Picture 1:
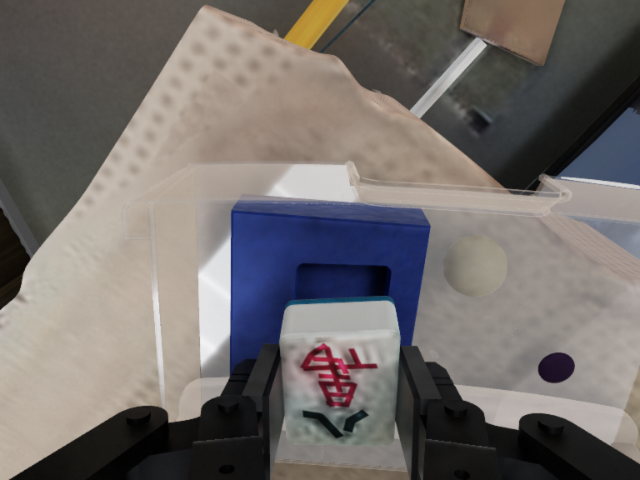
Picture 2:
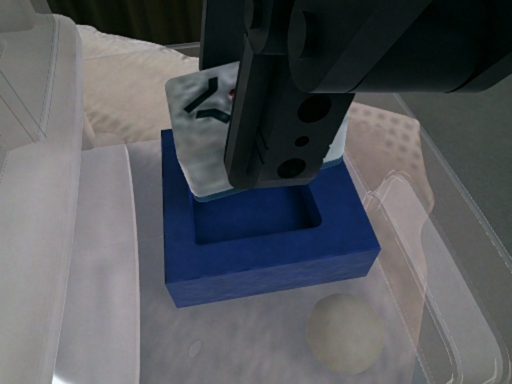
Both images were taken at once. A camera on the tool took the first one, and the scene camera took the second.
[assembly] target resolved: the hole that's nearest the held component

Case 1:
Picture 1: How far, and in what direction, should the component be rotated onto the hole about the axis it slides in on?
5 degrees clockwise

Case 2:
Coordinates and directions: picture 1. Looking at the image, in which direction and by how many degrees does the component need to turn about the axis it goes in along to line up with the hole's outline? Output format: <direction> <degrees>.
clockwise 5

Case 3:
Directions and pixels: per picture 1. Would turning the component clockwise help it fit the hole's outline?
Yes.

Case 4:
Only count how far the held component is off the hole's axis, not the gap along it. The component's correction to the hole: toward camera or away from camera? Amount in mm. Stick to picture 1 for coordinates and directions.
Away from camera, 2.2 mm.

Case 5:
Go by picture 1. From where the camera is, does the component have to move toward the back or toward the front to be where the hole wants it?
back

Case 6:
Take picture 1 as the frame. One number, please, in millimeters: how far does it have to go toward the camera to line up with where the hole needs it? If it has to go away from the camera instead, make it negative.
-2.2 mm

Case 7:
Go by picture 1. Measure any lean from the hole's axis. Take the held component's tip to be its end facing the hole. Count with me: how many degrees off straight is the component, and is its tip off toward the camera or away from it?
6 degrees, toward the camera.
